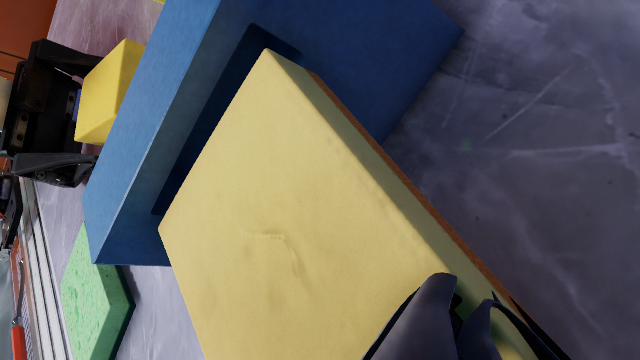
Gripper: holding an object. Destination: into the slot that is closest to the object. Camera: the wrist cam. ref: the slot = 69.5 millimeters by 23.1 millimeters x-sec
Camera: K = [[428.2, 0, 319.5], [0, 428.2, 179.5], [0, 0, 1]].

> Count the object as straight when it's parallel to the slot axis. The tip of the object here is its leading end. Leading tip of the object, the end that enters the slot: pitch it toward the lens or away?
Away
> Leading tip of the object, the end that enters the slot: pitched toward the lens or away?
Toward the lens
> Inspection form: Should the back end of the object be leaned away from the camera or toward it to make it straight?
The back end should be leaned 5.0° toward the camera.
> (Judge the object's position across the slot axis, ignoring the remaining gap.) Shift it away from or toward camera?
Toward
